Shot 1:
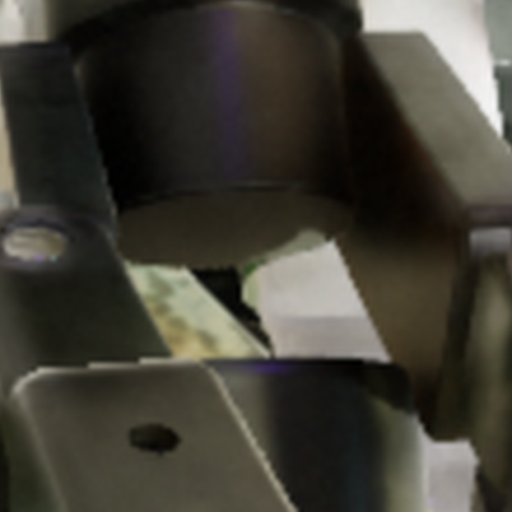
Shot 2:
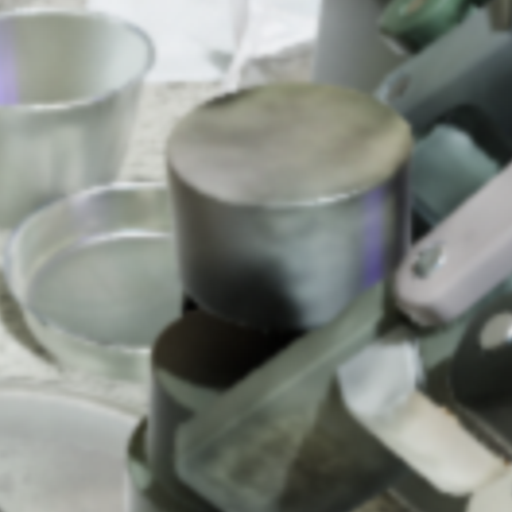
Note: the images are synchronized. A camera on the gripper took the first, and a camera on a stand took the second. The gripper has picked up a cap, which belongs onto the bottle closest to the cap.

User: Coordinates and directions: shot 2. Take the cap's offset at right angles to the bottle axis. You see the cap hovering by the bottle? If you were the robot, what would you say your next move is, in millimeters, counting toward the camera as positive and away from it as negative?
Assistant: +1.5 mm
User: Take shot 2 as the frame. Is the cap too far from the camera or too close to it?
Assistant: Too far from the camera, by 1.5 mm.
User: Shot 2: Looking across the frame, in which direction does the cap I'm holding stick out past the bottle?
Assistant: To the right.
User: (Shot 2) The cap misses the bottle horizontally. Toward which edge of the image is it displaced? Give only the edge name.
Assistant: right
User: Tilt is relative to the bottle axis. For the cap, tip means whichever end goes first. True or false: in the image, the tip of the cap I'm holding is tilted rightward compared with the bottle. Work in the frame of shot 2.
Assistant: True
